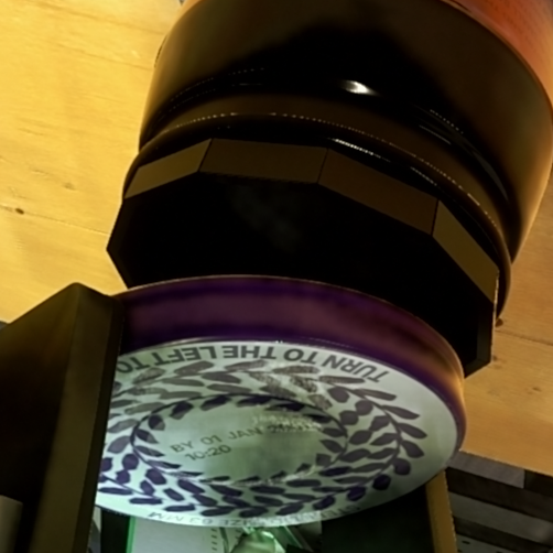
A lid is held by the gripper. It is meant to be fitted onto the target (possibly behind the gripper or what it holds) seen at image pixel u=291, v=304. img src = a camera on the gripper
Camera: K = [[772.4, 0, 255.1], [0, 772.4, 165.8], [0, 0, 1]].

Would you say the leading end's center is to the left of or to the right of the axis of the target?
Left
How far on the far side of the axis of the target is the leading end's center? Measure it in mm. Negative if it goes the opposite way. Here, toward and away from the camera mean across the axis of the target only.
12.1
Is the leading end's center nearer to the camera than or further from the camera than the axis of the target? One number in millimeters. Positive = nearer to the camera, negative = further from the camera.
-12.1
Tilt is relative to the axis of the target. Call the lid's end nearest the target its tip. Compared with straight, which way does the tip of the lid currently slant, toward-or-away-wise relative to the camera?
Away from the camera
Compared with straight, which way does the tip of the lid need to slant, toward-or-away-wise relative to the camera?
Toward the camera
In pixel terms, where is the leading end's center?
(239, 399)
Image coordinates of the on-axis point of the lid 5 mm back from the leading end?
(239, 431)
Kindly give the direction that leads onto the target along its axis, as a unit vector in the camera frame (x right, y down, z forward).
[0.28, -0.74, 0.61]
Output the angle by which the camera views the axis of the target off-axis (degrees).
61
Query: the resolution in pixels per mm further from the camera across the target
3.3
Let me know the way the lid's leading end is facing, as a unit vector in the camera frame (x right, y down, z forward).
[-0.01, -0.73, 0.68]
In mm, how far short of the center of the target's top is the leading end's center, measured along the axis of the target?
11.7 mm
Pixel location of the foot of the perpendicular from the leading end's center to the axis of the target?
(270, 375)
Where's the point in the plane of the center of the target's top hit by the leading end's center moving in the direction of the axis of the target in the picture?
(260, 333)
